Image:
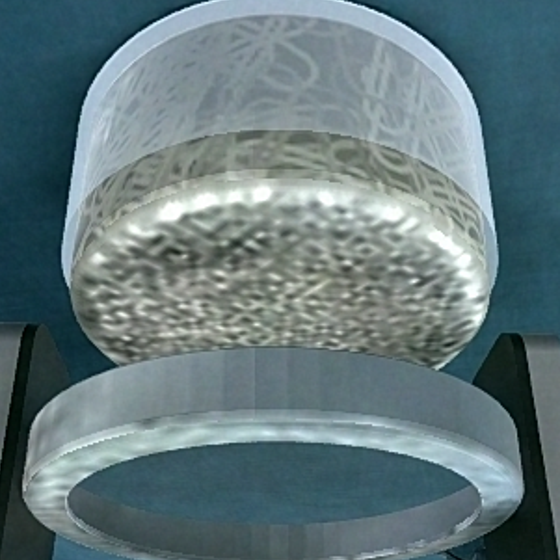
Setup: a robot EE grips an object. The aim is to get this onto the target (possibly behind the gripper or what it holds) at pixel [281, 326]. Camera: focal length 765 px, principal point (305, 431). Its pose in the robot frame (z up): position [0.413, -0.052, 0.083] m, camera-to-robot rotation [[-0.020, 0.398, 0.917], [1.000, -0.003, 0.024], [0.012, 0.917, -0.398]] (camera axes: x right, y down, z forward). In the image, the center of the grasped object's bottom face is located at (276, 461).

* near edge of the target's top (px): (282, 183)
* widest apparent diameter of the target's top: 422 px
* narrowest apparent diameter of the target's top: 227 px
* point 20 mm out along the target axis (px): (281, 463)
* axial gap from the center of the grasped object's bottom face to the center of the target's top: 17.7 mm
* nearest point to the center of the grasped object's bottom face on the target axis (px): (281, 446)
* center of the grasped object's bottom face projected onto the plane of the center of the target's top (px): (276, 345)
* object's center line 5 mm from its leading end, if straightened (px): (276, 496)

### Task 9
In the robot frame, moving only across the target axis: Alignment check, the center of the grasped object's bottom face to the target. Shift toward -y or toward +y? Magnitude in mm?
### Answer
0.8 mm +y

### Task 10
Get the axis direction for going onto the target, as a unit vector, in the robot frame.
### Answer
[0.00, 0.00, -1.00]

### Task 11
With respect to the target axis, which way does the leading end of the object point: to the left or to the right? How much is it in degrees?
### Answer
0°

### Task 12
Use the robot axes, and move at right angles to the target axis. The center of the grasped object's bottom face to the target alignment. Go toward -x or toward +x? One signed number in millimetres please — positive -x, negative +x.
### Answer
5.1

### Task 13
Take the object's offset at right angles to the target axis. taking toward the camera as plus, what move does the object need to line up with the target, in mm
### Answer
+5.1 mm

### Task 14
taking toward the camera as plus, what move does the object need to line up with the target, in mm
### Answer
+5.1 mm
